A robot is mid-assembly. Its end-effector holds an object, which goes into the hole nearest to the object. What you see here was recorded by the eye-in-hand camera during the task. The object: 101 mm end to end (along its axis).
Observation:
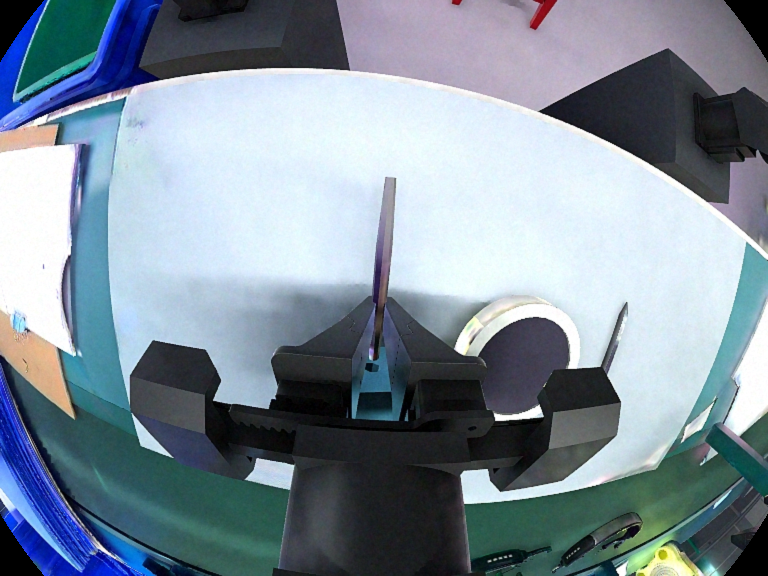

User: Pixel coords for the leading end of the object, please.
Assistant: (373, 357)
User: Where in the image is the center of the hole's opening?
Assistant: (371, 367)
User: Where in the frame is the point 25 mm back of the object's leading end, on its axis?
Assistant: (377, 322)
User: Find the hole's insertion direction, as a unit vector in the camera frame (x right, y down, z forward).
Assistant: [-0.15, 0.96, 0.24]
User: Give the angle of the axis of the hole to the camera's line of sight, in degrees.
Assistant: 60.9
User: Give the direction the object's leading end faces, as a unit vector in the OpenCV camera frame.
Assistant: [-0.09, 0.89, 0.44]
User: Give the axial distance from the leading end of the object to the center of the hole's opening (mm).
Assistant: 6.8
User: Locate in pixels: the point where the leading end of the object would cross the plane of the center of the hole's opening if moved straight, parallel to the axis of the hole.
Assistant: (372, 367)
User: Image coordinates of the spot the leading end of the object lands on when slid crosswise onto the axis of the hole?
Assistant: (373, 357)
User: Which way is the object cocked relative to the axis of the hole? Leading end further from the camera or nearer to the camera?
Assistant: Further
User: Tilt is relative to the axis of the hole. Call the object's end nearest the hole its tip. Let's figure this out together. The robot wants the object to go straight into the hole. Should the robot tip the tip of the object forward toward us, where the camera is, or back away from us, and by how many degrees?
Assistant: Forward toward us, 12.3 degrees.
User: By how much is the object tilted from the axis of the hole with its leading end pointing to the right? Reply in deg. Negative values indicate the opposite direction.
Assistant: 3.0
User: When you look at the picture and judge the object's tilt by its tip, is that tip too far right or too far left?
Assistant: The tip is too far right.
